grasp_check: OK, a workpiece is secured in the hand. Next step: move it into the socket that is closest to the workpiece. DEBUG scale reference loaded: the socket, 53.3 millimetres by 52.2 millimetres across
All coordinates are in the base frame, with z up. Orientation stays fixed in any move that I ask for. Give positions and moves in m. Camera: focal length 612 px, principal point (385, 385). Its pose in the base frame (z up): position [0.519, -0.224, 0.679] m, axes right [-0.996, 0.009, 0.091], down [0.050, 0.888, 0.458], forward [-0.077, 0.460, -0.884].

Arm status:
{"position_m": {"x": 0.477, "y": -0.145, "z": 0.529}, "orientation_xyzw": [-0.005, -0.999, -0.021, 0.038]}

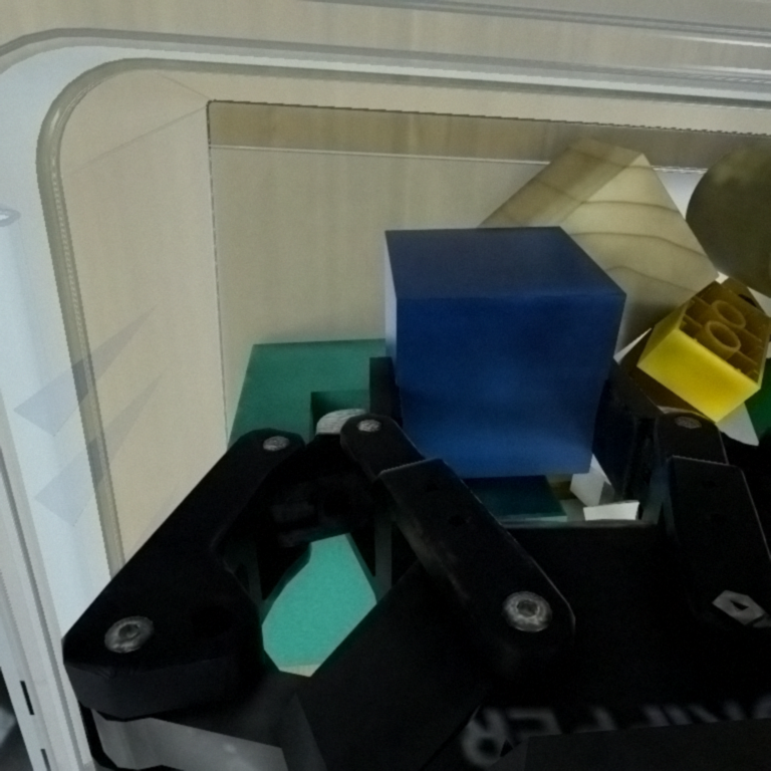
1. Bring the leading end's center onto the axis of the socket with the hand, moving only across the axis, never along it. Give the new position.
{"x": 0.501, "y": -0.145, "z": 0.520}
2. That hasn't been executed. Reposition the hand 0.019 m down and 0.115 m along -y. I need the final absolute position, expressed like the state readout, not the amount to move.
{"x": 0.477, "y": -0.260, "z": 0.510}
